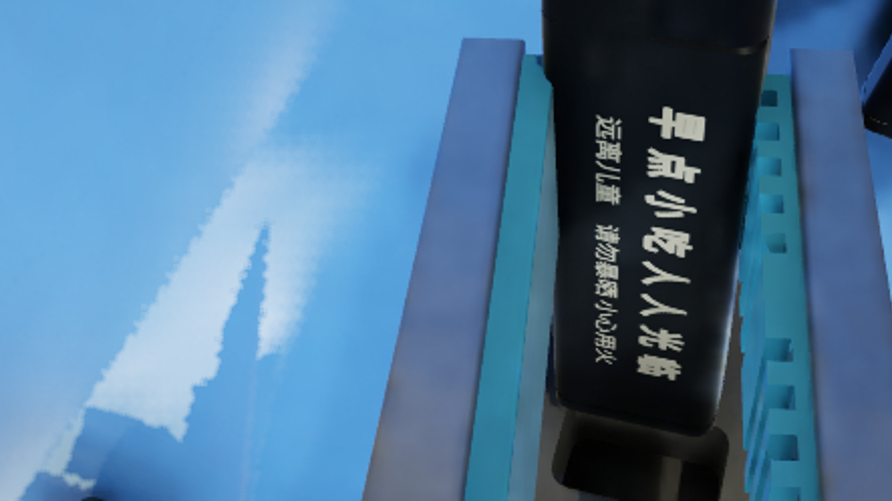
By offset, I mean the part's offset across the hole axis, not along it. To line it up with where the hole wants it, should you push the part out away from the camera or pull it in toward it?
Pull in

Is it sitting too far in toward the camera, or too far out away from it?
Too far out away from it

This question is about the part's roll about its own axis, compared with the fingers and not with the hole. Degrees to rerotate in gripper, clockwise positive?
-11°

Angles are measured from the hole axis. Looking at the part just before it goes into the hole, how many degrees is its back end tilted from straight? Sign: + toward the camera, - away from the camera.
-12°

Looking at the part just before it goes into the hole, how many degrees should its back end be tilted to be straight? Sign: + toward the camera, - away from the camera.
+12°

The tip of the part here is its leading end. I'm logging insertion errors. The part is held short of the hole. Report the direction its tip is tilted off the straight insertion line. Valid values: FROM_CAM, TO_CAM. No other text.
TO_CAM
